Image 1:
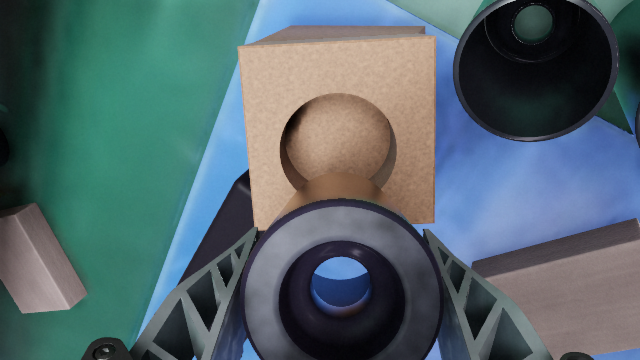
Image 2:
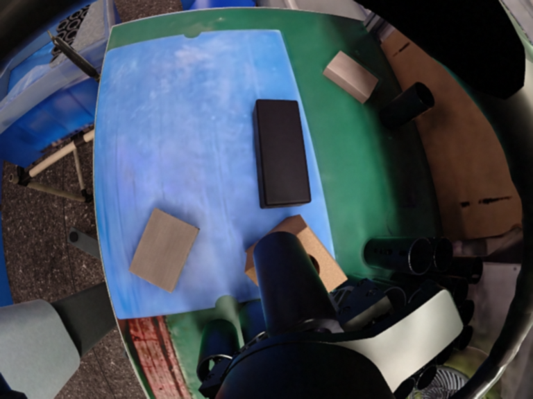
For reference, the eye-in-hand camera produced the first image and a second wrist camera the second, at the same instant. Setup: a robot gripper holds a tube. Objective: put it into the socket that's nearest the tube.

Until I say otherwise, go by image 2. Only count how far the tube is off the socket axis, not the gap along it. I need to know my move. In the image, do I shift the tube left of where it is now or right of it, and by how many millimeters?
Right of it, 14.1 mm

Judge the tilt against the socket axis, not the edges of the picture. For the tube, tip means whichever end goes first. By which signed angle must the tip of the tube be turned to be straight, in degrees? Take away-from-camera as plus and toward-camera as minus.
+11°

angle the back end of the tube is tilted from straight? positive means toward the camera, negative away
-11°

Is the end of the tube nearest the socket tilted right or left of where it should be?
left

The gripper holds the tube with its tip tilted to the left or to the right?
The tip is tilted to the left.

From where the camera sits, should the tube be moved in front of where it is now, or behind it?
behind

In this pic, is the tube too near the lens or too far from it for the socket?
Too near
